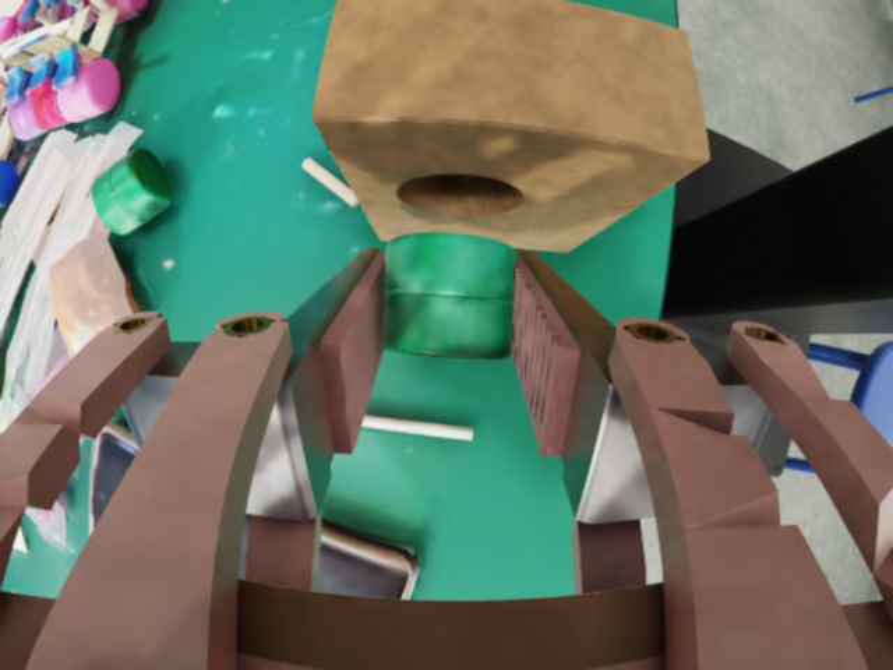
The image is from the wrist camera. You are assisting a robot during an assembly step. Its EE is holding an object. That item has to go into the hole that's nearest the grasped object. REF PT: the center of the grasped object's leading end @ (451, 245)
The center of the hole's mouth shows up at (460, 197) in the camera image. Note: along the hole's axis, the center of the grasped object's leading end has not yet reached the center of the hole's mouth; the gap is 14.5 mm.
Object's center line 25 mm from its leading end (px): (444, 348)
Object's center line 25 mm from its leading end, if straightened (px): (446, 348)

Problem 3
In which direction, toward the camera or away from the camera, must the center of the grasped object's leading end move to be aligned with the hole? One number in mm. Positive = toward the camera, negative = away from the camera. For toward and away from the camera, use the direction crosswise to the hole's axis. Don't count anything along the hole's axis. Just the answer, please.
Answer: -6

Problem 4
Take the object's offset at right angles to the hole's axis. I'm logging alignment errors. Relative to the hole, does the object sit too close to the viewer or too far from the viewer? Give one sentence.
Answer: It sits too close to the viewer.
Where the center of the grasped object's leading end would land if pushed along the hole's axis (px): (454, 189)
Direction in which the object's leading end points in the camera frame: [0.07, -1.00, -0.01]

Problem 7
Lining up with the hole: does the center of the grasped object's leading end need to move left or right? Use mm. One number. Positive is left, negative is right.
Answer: -2

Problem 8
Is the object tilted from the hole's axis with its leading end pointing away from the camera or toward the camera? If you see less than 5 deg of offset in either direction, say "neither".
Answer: neither

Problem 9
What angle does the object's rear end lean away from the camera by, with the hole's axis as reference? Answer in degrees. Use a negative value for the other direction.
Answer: 1
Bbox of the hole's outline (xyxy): [396, 173, 524, 215]
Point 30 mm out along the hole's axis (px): (454, 310)
